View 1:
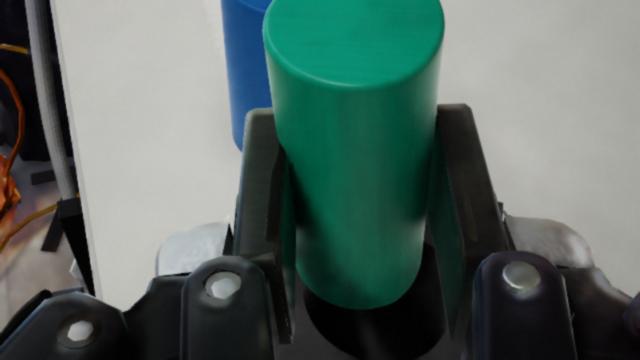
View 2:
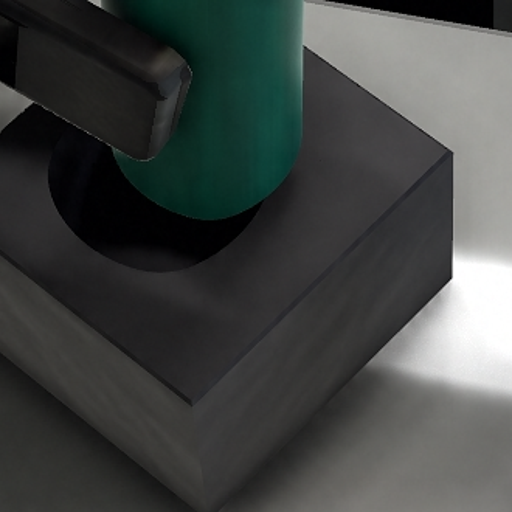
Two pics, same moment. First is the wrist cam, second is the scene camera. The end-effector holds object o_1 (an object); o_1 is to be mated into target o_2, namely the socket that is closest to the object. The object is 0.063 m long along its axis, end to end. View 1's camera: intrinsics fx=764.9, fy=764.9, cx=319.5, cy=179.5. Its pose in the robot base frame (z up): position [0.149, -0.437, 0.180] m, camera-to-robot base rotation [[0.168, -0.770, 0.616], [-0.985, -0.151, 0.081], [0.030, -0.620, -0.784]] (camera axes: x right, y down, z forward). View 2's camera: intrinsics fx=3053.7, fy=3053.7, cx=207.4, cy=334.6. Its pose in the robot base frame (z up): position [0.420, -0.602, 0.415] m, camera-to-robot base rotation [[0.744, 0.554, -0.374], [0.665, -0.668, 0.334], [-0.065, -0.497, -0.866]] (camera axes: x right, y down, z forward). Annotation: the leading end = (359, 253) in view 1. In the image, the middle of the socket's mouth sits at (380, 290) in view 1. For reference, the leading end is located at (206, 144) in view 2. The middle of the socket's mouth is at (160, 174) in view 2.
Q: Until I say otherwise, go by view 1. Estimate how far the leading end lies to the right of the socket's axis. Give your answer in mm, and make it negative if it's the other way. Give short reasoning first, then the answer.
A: Leading end at (359, 253), socket at (380, 290)
Gap along the axis ≈ 6.0 mm
Pushed straight in, it lands at (357, 268)
Its miss has a component of 26.2 px to the left
Scale that way ≈ 4.63 px/mm
Offset = 26.2 / 4.63 = 5.7 mm
Answer: -5.7

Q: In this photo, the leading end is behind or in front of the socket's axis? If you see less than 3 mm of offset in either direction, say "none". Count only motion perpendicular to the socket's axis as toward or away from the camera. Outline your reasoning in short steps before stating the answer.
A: View 1: leading end at (359, 253), socket at (380, 290)
View 2: leading end at (206, 144), socket at (160, 174)
Let g be the gap along the axis, d the offset away from view 1's camera, and s the offset to the right in view 1
s ≈ -5.6 mm
In view 1 it looks 6.9 mm out along the axis: 0.51 g + 0.86 d + 0.03 s = 6.9
In view 2 it looks 3.5 mm out along the axis: 0.55 g - 0.63 d - 0.55 s = 3.5
Solving: g = 6.1 mm, d = 4.6 mm
Answer: behind
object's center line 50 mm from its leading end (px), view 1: (355, 82)
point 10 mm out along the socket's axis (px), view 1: (384, 265)
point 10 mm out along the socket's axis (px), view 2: (155, 137)
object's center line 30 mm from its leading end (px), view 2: (203, 12)
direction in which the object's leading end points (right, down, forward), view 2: [0.02, 0.55, 0.83]
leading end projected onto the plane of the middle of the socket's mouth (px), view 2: (209, 166)

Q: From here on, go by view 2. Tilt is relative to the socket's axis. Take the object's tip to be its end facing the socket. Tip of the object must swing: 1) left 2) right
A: 2

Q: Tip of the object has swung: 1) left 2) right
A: 1

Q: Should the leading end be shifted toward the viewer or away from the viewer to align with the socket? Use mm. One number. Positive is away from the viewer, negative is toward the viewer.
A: -0.3
